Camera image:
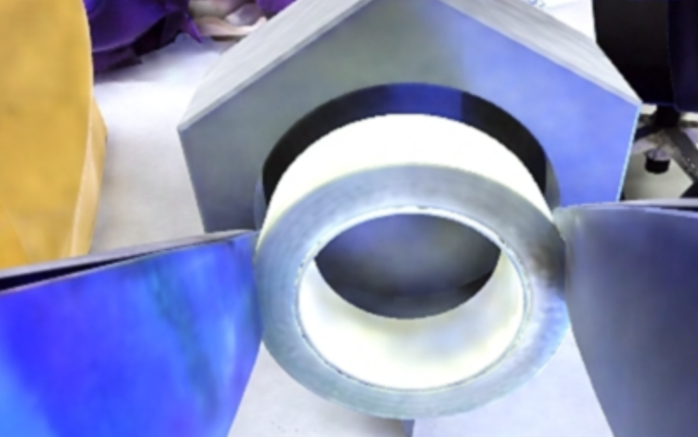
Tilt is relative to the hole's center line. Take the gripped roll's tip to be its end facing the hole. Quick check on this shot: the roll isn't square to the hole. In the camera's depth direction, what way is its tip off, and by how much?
Away from the camera, 5°

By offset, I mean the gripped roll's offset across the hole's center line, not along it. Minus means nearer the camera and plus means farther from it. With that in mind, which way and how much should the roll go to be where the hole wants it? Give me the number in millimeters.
-1 mm

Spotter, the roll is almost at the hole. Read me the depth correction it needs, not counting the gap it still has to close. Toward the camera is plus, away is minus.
+1 mm
